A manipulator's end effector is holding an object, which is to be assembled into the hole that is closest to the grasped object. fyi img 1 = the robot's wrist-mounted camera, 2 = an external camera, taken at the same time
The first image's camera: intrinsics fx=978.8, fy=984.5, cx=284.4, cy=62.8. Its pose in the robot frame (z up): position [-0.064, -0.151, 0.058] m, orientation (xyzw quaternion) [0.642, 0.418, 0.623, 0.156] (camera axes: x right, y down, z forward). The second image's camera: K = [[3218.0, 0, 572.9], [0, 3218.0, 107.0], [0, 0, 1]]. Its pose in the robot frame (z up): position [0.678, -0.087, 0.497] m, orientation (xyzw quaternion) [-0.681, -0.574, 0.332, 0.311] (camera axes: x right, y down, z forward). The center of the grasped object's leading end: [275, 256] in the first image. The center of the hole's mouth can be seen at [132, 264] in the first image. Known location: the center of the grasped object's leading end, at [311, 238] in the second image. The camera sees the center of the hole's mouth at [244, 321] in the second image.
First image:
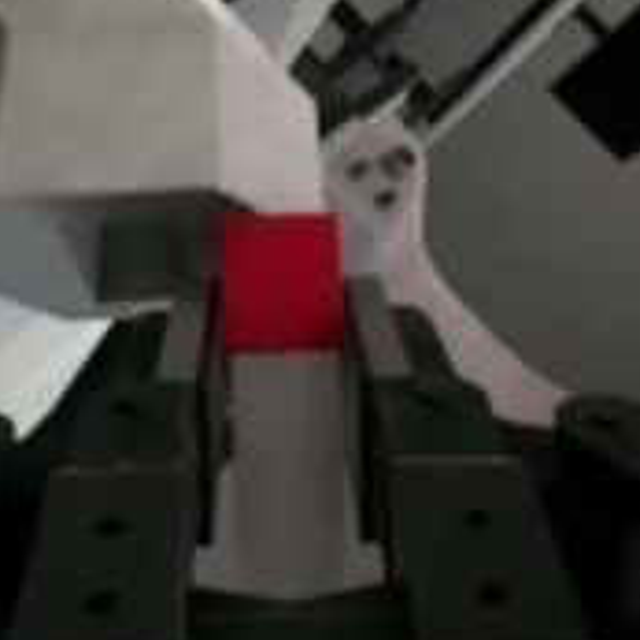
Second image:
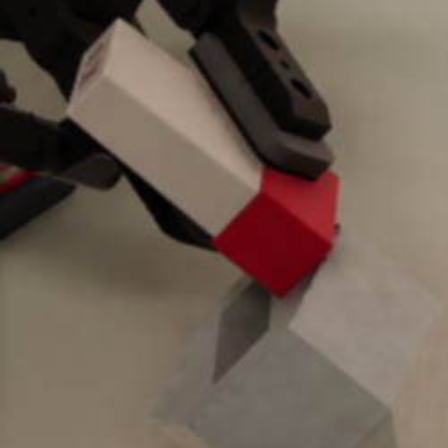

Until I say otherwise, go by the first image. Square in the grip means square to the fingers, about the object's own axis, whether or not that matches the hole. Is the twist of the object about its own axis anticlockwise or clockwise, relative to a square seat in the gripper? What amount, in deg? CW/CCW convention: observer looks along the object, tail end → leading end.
1 deg clockwise
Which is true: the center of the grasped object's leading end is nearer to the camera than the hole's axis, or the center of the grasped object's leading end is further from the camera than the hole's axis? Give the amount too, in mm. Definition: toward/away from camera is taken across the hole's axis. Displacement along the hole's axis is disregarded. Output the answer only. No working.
5 mm nearer
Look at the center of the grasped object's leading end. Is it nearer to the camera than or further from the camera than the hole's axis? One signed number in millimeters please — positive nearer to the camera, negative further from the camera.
+5
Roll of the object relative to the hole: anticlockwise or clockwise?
Clockwise
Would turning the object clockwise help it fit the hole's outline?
No.
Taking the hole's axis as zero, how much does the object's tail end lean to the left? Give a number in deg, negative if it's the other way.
+1
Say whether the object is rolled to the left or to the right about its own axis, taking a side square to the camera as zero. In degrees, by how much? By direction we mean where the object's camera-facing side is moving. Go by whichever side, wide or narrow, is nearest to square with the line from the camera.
2 deg right
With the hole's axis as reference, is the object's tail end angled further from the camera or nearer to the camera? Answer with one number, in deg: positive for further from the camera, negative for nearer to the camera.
0
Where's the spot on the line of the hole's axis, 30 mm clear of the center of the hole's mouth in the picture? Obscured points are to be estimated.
[128, 451]
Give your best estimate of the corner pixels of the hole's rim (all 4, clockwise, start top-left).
[53, 224], [177, 217], [197, 297], [95, 304]
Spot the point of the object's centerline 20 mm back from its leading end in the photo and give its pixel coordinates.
[280, 379]
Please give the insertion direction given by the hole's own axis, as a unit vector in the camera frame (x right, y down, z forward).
[-0.06, -0.85, 0.53]
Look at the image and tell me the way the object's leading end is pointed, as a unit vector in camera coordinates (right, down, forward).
[-0.04, -0.85, 0.53]
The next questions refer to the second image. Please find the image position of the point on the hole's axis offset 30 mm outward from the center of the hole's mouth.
[143, 240]
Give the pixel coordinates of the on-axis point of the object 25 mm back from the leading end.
[226, 171]
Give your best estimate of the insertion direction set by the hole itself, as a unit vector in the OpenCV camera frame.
[0.73, 0.62, 0.29]
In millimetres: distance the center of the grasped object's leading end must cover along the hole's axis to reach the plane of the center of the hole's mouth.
1 mm
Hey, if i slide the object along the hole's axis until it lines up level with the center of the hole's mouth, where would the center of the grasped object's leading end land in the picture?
[316, 242]
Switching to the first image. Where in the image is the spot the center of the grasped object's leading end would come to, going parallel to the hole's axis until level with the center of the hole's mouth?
[275, 248]
